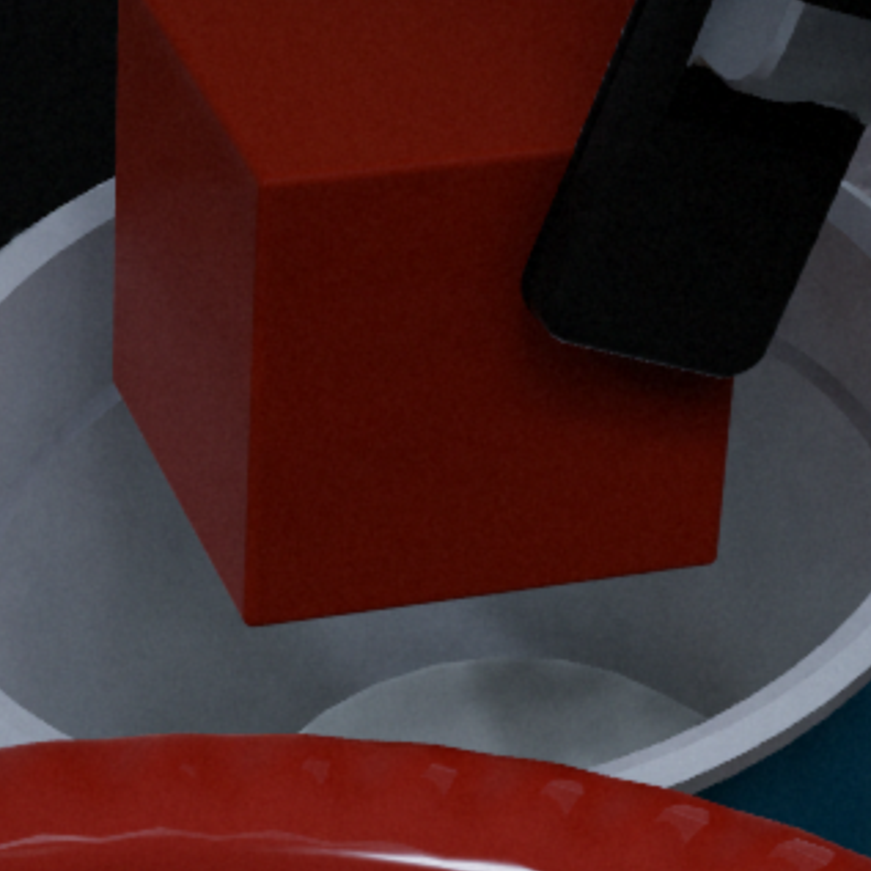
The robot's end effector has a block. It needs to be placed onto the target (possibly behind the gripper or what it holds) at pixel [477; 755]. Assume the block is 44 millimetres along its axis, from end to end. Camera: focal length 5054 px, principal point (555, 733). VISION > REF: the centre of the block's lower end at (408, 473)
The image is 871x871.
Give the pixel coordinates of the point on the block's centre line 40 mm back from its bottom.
(429, 76)
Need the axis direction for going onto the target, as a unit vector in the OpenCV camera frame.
[0.09, 0.72, 0.69]
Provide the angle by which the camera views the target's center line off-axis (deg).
46°
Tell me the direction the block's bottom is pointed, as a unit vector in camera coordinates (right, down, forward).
[-0.06, 0.83, 0.56]
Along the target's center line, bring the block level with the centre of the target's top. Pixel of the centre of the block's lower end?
(444, 723)
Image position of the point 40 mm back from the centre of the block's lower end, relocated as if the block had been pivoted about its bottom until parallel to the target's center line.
(356, 119)
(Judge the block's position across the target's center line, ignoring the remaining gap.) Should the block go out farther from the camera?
No
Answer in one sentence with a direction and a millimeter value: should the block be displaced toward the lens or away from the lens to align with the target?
It should be displaced 5.0 mm toward the lens.
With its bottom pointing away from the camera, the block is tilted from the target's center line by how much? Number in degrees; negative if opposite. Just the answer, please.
-9
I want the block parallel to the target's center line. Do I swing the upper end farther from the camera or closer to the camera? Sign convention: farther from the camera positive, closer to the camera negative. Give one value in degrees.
-9
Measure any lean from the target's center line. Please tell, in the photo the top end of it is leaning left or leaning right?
right
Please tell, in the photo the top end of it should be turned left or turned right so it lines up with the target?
left
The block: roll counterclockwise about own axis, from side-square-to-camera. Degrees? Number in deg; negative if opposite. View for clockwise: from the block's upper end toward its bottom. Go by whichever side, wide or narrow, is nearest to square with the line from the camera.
+20
